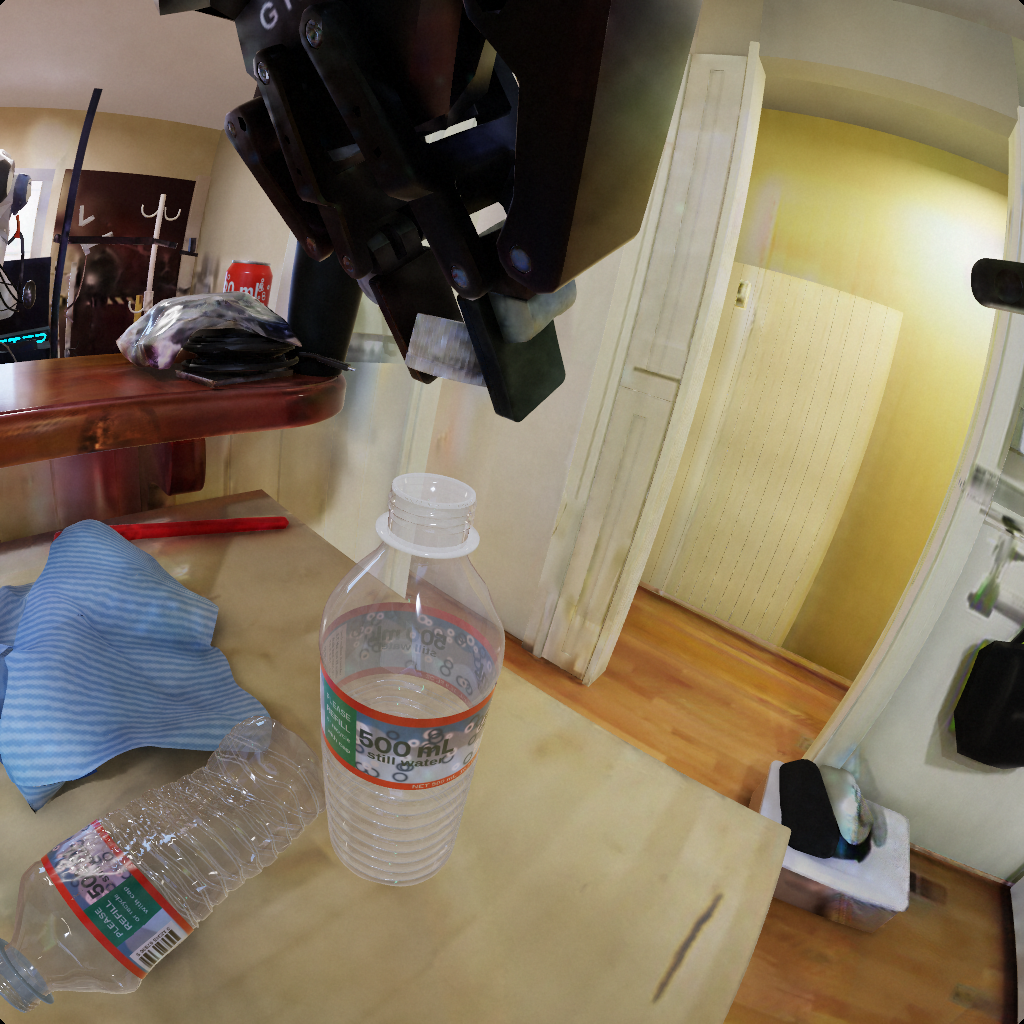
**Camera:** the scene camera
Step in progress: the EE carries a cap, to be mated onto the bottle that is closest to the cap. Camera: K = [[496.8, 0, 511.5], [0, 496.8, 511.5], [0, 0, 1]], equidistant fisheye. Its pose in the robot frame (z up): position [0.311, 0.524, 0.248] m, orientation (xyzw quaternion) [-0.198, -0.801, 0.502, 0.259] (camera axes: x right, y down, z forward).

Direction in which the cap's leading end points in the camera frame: [-0.26, 0.90, 0.34]
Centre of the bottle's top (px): (434, 487)

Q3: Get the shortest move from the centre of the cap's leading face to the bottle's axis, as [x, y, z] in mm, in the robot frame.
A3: [1.3, 1.0, 0.0]

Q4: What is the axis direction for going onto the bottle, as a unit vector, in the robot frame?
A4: [0.00, 0.00, -1.00]
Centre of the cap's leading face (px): (457, 375)

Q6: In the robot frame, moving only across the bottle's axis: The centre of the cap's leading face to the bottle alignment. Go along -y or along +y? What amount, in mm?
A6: 1.0 mm +y
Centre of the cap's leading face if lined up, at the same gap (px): (455, 375)

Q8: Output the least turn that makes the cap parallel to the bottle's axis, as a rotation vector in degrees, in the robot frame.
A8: [1, 3, 0]

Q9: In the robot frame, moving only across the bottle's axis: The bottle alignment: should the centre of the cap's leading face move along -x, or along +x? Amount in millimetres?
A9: 1.3 mm +x
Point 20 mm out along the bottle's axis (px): (446, 421)
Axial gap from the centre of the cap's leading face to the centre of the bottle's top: 33.2 mm
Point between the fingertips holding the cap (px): (484, 380)
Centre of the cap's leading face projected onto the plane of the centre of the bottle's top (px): (436, 486)

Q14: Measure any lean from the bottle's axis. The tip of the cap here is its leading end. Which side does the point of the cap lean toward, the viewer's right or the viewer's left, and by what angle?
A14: The viewer's left, 3°

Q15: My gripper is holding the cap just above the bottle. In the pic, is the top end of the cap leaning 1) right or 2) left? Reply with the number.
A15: 1
